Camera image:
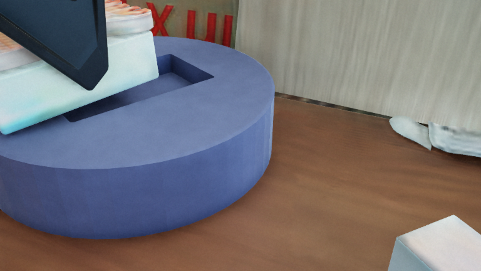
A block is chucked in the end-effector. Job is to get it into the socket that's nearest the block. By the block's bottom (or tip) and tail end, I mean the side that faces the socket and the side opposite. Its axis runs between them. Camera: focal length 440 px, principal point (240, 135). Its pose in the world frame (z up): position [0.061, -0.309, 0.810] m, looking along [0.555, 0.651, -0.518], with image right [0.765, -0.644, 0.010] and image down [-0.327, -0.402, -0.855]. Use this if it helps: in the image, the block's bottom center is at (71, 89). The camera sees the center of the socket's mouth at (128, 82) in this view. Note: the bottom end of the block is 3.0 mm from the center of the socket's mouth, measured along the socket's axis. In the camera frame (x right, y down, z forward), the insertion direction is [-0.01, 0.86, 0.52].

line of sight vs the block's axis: 65°
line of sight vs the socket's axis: 66°
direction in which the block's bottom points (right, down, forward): [0.04, 0.83, 0.56]
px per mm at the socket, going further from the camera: 0.9
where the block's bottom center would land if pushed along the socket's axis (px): (72, 95)
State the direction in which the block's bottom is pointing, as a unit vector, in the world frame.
[0.07, 0.01, -1.00]
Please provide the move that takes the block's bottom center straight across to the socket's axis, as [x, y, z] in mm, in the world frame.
[25.4, -2.9, 0.0]
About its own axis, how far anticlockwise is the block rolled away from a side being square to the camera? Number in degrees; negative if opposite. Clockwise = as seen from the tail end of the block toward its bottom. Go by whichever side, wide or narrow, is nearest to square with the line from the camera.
16
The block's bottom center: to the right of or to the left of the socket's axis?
left
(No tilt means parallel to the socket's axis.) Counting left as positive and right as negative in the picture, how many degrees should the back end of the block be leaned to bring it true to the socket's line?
-4°
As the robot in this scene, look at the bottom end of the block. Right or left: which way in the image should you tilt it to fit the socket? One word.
left
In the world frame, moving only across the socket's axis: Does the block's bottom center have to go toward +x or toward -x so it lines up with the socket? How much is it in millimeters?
+x, 25.4 mm
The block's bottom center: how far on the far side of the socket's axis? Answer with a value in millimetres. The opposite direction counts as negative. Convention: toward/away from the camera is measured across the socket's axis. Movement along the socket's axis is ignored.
-6.5
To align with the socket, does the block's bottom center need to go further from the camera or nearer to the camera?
further
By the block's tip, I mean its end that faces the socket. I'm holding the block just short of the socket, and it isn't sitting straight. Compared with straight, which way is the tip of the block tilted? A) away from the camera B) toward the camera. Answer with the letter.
A
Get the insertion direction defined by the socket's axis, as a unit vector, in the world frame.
[0.00, 0.00, -1.00]
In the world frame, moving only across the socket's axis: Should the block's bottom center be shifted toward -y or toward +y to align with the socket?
-y
